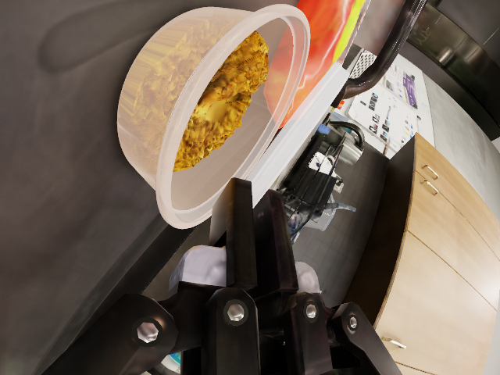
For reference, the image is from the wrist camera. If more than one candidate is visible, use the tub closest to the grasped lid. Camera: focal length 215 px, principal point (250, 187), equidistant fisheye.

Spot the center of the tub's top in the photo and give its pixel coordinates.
(254, 128)
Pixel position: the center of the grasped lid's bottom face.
(278, 146)
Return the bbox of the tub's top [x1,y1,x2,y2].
[162, 7, 312, 230]
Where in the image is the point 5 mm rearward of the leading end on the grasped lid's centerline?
(285, 151)
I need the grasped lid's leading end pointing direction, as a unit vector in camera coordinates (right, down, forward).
[-0.80, -0.60, 0.04]
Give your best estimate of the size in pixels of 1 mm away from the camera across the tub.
0.6
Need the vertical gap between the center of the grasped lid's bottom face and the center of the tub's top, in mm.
10.9
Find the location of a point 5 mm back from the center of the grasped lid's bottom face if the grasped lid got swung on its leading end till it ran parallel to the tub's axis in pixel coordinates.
(286, 151)
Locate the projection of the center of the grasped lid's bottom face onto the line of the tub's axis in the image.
(273, 139)
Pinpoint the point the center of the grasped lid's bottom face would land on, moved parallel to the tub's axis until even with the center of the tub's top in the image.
(263, 137)
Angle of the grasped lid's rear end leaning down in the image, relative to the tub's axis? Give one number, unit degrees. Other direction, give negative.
5
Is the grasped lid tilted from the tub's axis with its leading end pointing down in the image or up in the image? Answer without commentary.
Up
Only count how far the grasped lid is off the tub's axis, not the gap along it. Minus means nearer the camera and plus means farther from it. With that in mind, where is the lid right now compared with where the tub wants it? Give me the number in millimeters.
+27.4 mm
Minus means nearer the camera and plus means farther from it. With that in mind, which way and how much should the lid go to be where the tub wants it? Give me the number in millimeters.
-27.4 mm
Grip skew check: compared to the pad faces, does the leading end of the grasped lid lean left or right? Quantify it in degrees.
59 deg left
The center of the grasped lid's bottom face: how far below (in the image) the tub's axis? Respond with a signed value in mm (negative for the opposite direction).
1.7
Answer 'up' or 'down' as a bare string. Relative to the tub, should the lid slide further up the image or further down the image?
up
